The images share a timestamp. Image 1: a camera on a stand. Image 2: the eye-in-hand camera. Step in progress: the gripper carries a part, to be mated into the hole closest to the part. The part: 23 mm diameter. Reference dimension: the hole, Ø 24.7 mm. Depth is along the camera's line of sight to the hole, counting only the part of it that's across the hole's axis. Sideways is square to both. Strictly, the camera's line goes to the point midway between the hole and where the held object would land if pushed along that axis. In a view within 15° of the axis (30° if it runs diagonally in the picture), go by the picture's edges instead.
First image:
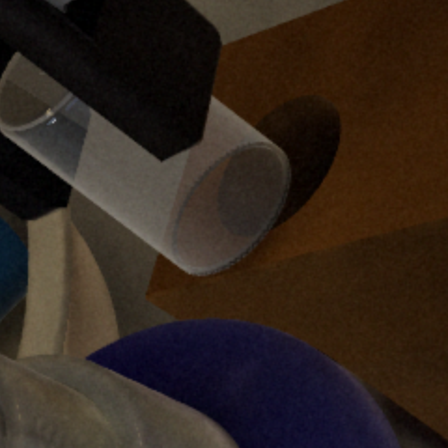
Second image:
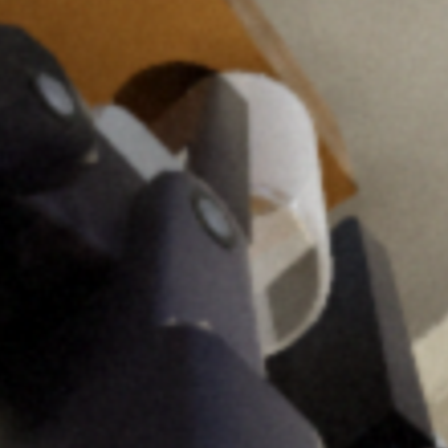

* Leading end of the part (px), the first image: (230, 207)
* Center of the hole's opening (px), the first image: (277, 164)
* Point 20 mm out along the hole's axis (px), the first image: (182, 92)
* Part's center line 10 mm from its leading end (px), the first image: (184, 172)
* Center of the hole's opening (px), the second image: (179, 139)
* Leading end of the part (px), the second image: (240, 145)
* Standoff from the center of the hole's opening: 2.2 mm
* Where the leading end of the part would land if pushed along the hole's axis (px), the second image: (239, 139)
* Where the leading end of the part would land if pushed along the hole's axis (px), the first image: (240, 215)
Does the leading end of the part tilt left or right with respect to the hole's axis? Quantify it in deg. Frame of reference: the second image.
2° right
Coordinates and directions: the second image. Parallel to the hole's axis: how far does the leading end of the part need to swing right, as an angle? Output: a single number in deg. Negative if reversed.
-2
